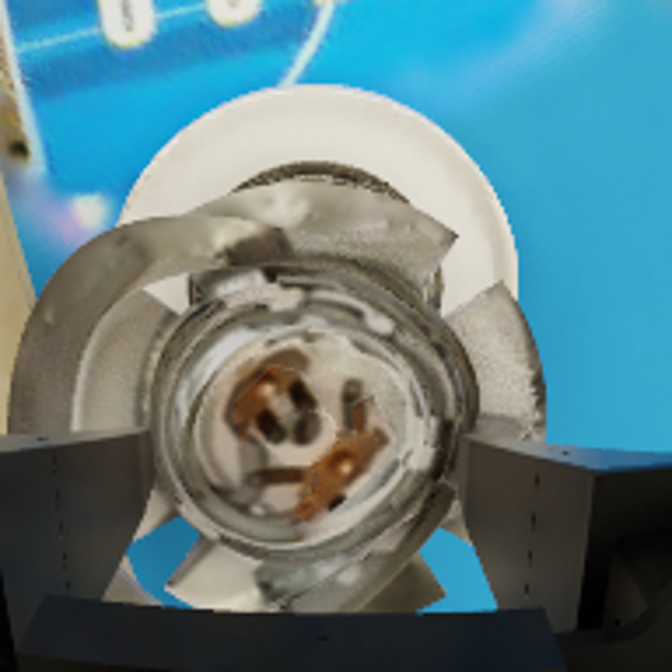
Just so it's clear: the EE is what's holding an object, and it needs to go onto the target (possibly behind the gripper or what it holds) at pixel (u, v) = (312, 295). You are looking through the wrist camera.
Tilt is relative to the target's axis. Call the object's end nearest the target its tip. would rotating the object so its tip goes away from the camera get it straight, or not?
no

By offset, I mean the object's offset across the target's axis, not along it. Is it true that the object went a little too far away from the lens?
Yes
